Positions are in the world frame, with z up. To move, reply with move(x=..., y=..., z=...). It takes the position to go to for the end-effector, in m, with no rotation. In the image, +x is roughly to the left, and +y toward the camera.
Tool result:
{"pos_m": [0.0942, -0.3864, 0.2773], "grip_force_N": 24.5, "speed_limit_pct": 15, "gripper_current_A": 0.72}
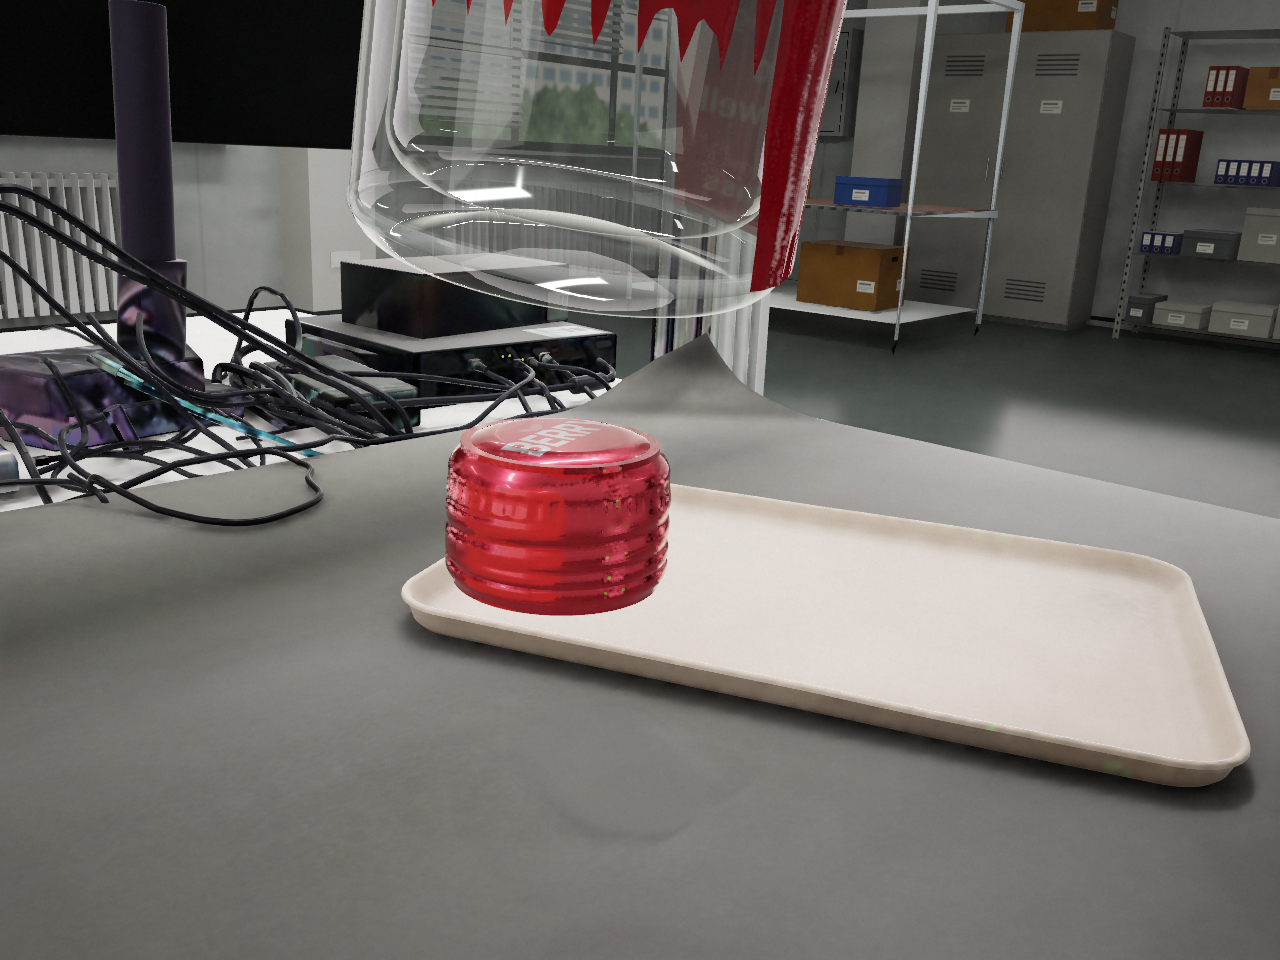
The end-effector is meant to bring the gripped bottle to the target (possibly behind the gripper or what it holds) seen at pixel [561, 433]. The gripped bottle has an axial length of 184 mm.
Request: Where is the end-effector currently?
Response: [0.0942, -0.3864, 0.2773]
